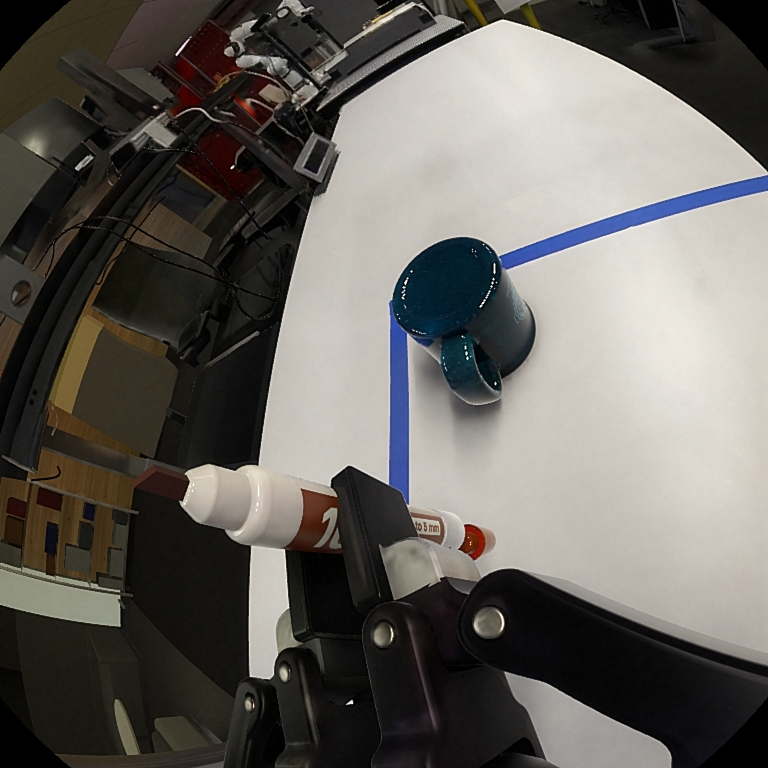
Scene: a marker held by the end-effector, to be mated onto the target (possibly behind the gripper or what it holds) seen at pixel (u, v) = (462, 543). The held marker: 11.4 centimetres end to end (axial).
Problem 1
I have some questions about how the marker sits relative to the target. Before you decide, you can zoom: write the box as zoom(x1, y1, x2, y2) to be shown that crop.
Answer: zoom(400, 480, 510, 590)
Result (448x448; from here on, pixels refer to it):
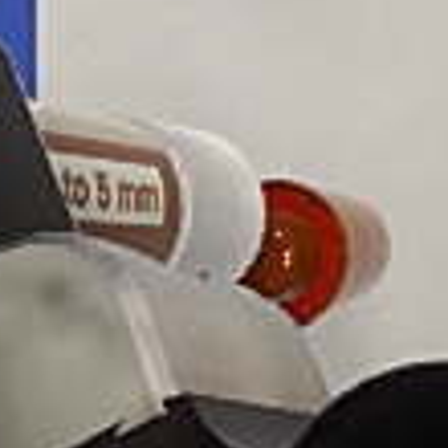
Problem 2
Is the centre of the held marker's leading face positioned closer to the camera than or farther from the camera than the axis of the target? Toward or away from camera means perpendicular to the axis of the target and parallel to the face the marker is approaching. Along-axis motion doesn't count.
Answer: closer
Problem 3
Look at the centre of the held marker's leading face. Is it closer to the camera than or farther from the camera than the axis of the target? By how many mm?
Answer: closer, 3 mm
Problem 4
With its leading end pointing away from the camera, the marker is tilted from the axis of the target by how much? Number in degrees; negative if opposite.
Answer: 0
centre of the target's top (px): x=253, y=259
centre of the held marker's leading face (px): x=183, y=217
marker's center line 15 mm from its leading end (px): x=108, y=211
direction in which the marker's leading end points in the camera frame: [0.60, 0.39, 0.70]
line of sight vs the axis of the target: 24°
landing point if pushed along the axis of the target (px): x=274, y=214
